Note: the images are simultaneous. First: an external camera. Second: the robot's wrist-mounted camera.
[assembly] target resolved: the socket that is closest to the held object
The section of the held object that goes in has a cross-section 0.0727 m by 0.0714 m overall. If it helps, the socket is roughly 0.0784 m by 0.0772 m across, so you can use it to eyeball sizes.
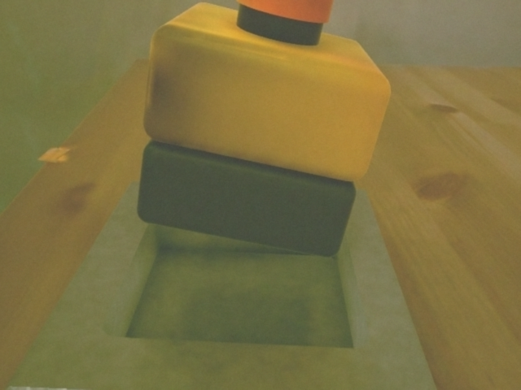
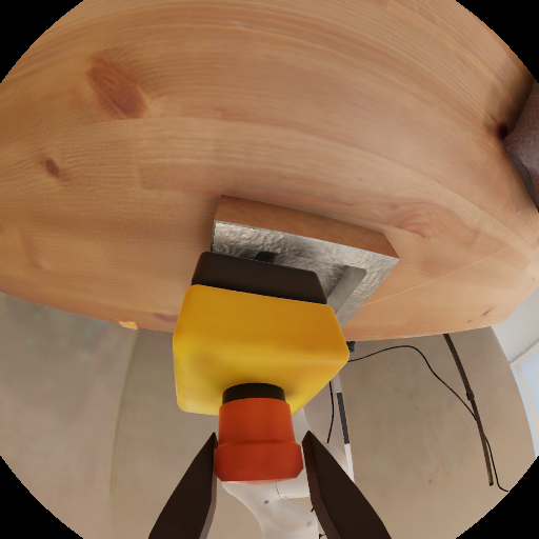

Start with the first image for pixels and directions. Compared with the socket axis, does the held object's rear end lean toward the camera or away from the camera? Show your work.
Leading end at (244, 199)
50 mm back along its center line: (268, 77)
If it were straight, that would be at (246, 76)
The difference has a component of 0.9 px away from the camera
At about 0.66 px/mm, that's 0.9 / 0.66 = 1.4 mm
Its rear end leans asin(1.4 / 50) = 2° that way, so its leading end points toward the camera
Answer: Away

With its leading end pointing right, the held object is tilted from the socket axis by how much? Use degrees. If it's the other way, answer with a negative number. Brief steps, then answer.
Leading end at (244, 199)
50 mm back along its center line: (268, 77)
If it were straight, that would be at (246, 76)
The difference has a component of 22.3 px right
At about 2.77 px/mm, that's 22.3 / 2.77 = 8.1 mm
Its rear end leans asin(8.1 / 50) = 9° that way, so its leading end points left
Answer: -9

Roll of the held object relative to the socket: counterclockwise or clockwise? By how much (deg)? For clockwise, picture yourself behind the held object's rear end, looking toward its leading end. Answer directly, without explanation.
Clockwise, 1°

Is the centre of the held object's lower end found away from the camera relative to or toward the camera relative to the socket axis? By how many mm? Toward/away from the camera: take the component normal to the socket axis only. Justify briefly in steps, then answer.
The first image: leading end at (244, 199), socket at (242, 263)
The second image: leading end at (249, 302), socket at (298, 299)
Let g be the gap along the axis, d the offset away from the first image's camera, and s the offset to the right in the first image
s ≈ 0.1 mm
In the first image it looks 25.7 mm out along the axis: 0.83 g + 0.56 d = 25.7
In the second image it looks -32.3 mm across the axis (right is positive): -0.92 d + 0.4 s = -32.3
Solving: g = 7.2 mm, d = 35.2 mm
Answer: Away, 35.2 mm
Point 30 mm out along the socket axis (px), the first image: (244, 186)
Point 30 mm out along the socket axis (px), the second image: (304, 335)
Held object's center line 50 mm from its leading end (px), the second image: (249, 368)
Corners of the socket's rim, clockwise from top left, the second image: (257, 249), (369, 269), (323, 329), (236, 321)
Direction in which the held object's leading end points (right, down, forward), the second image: [-0.06, -0.58, 0.81]
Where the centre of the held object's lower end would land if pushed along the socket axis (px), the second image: (249, 294)
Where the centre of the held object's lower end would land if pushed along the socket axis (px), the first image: (243, 215)

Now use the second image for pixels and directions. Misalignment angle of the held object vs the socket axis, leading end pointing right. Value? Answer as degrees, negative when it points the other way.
-1

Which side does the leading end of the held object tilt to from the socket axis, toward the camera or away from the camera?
Away

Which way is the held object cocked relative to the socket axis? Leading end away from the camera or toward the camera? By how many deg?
Away, 9°
